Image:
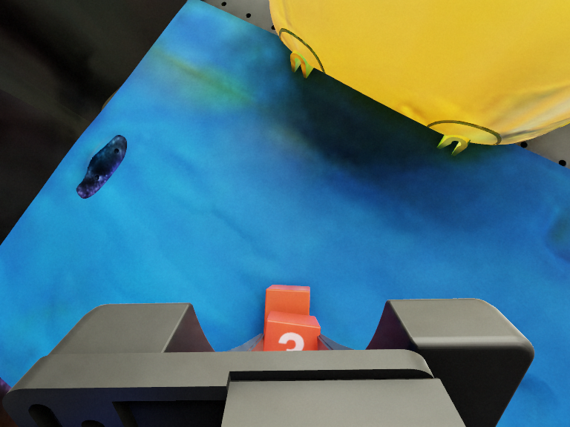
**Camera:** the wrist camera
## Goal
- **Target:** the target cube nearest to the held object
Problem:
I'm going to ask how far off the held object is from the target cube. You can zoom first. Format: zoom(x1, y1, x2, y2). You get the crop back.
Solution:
zoom(180, 247, 360, 427)
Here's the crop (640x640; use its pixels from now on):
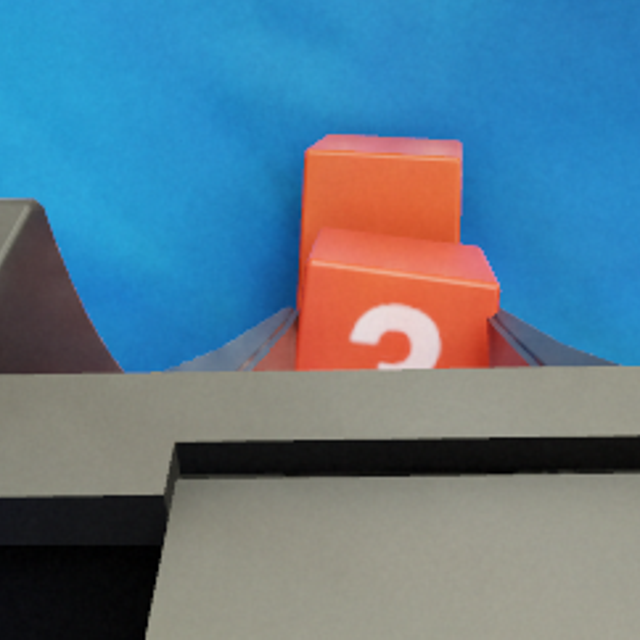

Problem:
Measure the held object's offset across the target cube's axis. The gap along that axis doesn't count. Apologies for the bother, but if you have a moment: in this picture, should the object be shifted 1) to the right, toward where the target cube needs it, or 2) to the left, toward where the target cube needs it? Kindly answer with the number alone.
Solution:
2

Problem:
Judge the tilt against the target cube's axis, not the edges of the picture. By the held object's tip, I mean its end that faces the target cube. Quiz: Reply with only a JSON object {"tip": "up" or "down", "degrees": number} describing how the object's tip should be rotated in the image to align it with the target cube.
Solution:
{"tip": "up", "degrees": 2}

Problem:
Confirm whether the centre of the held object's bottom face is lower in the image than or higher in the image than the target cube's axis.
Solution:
lower

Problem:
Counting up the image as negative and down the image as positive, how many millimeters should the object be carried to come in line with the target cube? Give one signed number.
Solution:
-14 mm

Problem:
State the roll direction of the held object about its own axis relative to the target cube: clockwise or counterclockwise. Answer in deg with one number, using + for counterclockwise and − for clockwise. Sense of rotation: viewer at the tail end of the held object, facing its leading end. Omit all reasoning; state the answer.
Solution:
-4

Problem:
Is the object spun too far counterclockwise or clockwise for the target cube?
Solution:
Clockwise

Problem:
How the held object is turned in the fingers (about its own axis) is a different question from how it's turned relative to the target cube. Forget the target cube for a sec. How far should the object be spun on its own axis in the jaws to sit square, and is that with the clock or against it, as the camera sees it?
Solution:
8 degrees against the clock

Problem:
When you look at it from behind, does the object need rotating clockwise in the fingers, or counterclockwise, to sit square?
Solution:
counterclockwise

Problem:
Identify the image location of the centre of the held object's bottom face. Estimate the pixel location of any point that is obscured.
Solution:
[391, 322]

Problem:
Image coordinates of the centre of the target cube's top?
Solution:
[379, 236]

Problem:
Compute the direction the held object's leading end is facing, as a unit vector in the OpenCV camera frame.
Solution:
[0.02, 0.20, 0.98]

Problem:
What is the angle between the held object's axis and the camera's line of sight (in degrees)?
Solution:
14°

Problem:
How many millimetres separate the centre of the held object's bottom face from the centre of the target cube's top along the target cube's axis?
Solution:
Unclear from nearly end-on: probably 0 to 12 mm. A look from the side would help.

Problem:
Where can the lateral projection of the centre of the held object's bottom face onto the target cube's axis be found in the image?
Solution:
[378, 238]

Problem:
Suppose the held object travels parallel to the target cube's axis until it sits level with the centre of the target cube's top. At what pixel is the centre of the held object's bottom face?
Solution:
[392, 318]

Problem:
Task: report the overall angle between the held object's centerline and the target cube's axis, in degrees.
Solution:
5°
